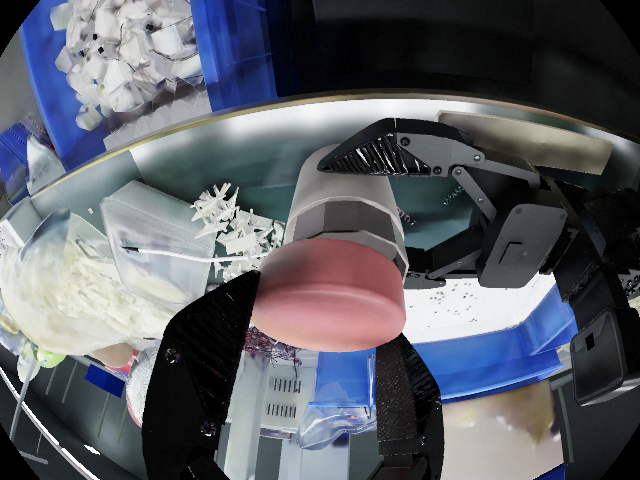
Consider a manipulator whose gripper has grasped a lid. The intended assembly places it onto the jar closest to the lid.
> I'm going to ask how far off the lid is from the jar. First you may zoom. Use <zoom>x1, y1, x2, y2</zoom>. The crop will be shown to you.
<zoom>180, 130, 470, 420</zoom>
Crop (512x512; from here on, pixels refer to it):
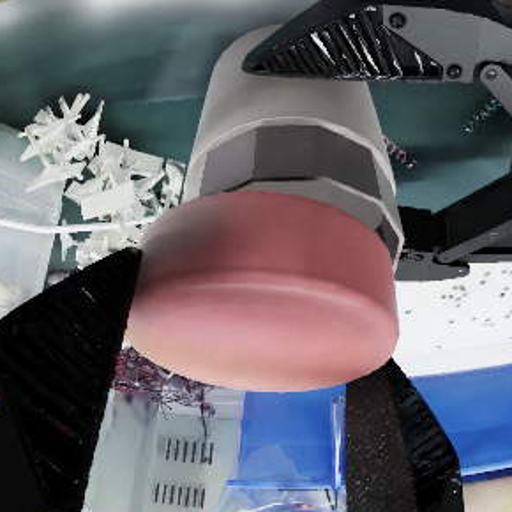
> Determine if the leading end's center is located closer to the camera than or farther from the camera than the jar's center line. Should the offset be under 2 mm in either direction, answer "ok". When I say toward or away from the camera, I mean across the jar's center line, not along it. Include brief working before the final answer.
Leading end at [263, 275], jar at [290, 260]
Gap along the axis ≈ 5.4 mm
Pushed straight on, it lands at [263, 261]
Its miss has a component of 1.6 px farther from the camera
Scale that way ≈ 1.92 px/mm
Offset = 1.6 / 1.92 = 0.8 mm
Answer: ok
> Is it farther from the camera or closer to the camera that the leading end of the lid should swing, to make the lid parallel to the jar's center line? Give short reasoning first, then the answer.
If it were straight, the lid would be seen about 54° from end-on
It's seen about 58° from end-on
Its rear end leans 58 - 54 = 4° farther from the camera, so its leading end points closer to the camera
Answer: farther
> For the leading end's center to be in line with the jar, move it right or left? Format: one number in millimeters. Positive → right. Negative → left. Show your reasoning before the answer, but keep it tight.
Leading end at [263, 275], jar at [290, 260]
Gap along the axis ≈ 5.4 mm
Pushed straight on, it lands at [263, 261]
Its miss has a component of 26.5 px left
Scale that way ≈ 3.15 px/mm
Offset = 26.5 / 3.15 = 8.4 mm
Answer: 8.4
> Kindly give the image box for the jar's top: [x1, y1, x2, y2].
[178, 176, 403, 317]
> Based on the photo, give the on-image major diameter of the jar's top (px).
226
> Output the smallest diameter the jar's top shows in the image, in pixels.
141
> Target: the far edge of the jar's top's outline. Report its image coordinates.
[286, 318]
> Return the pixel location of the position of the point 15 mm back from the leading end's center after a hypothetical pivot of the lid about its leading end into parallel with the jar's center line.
[261, 316]
